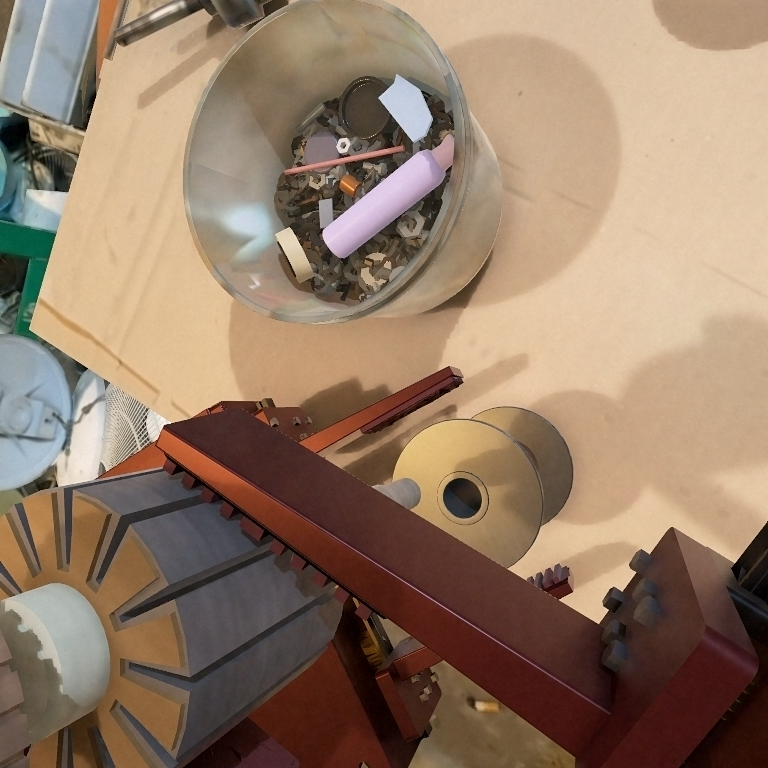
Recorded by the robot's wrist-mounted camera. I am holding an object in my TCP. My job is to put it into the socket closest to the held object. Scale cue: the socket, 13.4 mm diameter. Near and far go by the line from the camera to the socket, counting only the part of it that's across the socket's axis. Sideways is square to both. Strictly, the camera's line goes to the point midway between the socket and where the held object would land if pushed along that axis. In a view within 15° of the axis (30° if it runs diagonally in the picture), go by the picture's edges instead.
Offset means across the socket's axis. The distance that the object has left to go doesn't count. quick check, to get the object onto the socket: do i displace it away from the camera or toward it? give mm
toward the camera, 5 mm
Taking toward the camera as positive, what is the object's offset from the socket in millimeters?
-5 mm
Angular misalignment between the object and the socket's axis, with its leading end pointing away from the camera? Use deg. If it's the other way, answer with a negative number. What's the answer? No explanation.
0
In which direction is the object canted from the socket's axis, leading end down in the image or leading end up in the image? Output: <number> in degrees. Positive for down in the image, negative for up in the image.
1
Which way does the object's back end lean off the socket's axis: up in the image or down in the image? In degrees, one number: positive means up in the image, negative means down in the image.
1
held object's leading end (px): [407, 492]
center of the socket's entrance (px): [462, 498]
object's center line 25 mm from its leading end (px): [371, 509]
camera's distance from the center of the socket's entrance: 22.0 cm
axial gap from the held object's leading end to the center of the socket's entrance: 24 mm
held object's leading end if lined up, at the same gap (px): [437, 514]
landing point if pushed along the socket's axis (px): [435, 479]
